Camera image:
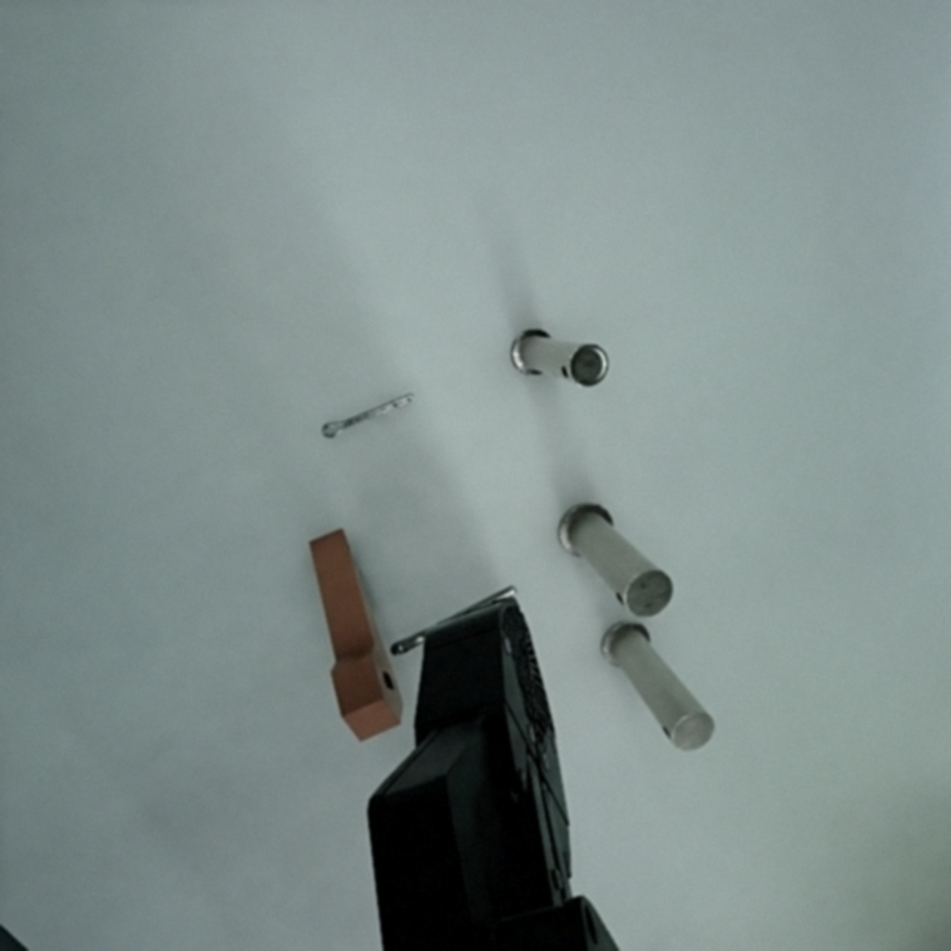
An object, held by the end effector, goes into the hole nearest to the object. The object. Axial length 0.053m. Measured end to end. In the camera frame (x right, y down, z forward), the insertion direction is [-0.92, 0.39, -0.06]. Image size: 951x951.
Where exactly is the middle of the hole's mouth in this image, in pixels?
(388, 680)
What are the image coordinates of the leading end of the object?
(391, 652)
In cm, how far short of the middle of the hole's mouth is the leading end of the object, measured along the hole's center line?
0.53 cm
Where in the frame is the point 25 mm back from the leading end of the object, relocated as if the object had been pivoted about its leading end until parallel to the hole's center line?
(451, 626)
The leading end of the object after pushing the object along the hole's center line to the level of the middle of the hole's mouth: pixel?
(378, 657)
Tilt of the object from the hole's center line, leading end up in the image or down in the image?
down
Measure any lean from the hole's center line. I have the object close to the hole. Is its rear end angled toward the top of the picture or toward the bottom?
Top
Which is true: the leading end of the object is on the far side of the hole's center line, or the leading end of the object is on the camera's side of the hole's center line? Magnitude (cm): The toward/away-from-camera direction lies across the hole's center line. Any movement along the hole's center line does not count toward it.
Unclear from this view: probably between 1.10 cm to the camera's side and 0.00 cm. I'd look again from closer, or from another side.
